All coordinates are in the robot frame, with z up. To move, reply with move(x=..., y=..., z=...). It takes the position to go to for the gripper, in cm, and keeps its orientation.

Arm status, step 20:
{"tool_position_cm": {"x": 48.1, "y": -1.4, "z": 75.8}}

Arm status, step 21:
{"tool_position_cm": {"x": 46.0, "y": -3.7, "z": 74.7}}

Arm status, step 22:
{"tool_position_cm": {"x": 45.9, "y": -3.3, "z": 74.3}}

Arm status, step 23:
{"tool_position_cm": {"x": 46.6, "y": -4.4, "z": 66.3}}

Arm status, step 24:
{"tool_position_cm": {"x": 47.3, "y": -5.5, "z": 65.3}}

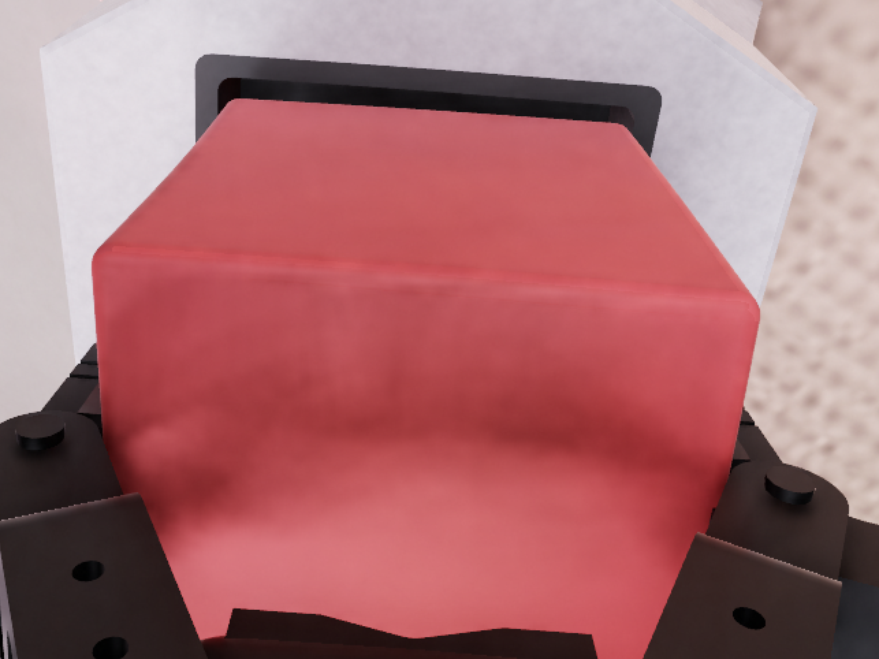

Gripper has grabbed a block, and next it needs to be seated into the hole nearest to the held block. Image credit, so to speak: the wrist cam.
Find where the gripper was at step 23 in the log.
{"x": 46.6, "y": -4.4, "z": 66.3}
